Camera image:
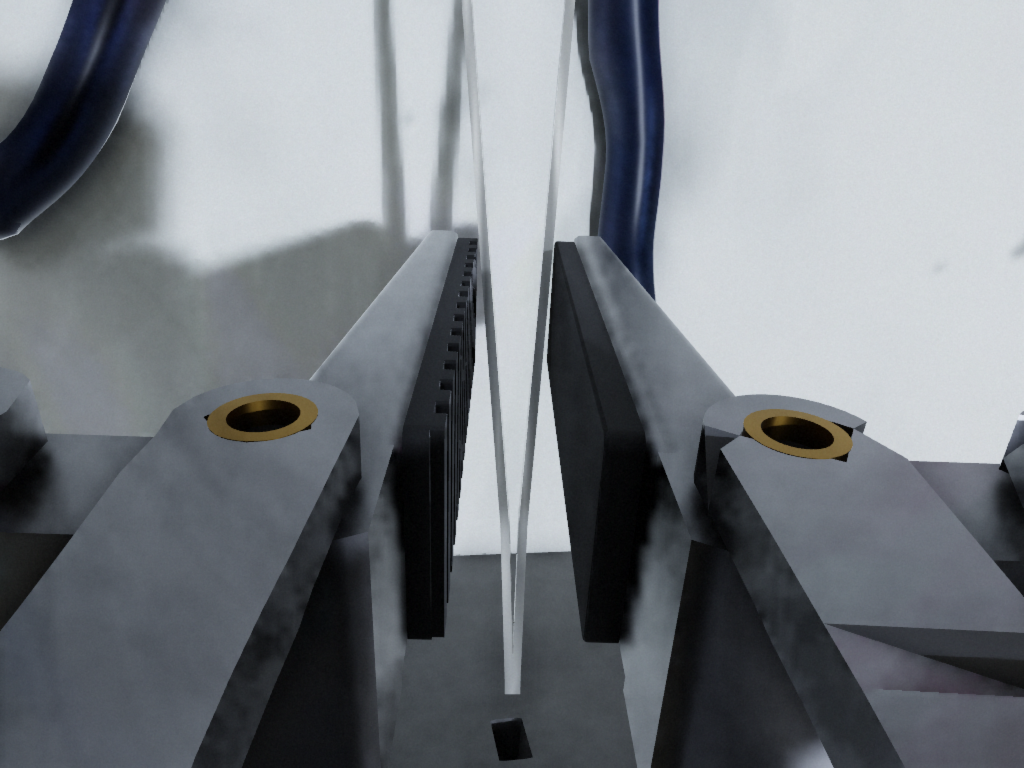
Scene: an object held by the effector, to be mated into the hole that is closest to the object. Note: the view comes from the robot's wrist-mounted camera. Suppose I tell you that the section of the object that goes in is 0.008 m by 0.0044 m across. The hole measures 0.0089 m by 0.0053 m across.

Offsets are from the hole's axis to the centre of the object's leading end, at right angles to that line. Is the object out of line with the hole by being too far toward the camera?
No
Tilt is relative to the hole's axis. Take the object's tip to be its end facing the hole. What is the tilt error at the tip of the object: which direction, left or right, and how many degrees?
Right, 4°
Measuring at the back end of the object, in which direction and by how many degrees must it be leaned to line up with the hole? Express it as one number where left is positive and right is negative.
-4°
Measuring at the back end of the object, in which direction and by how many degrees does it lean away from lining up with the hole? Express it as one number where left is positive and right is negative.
+4°
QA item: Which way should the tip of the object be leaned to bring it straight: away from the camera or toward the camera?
The tip should be leaned 5° away from the camera.
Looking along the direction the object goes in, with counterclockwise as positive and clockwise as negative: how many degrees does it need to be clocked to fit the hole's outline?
12°
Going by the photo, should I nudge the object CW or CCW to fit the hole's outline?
Nudge it 12° CCW.
